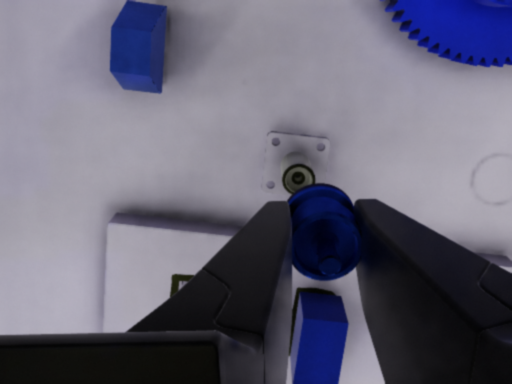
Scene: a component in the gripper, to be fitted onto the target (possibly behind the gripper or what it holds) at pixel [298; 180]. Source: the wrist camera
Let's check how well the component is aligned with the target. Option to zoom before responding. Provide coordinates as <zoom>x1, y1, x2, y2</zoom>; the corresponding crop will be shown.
<zoom>210, 110, 400, 300</zoom>
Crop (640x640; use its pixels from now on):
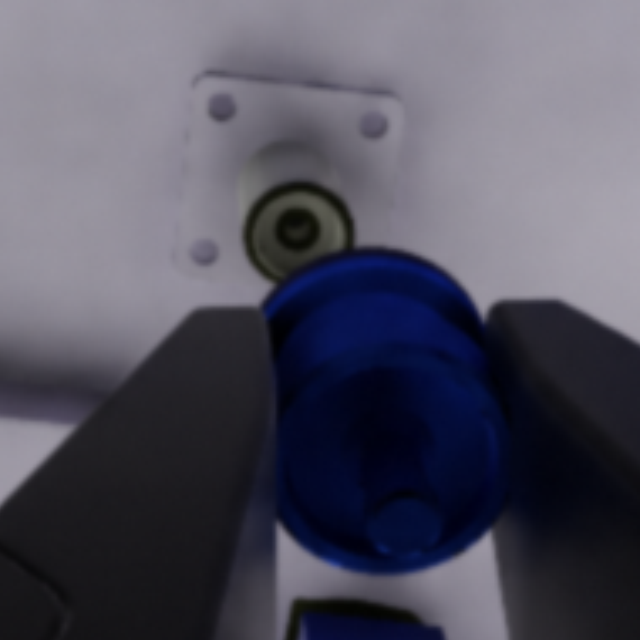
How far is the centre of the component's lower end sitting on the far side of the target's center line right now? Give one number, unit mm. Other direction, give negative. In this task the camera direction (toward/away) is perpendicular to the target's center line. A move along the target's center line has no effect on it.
0
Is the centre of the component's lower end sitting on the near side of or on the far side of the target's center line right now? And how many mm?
0 mm
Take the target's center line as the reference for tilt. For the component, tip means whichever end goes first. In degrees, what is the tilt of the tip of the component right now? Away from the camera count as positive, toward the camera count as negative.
-2.8°
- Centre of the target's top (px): [299, 237]
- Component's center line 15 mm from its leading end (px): [390, 463]
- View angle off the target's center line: 15.9°
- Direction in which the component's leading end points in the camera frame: [0.01, -0.33, 0.94]
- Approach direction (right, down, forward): [0.01, -0.29, 0.96]
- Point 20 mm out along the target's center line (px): [316, 319]
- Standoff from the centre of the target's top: 30 mm
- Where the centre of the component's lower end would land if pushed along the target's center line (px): [327, 224]
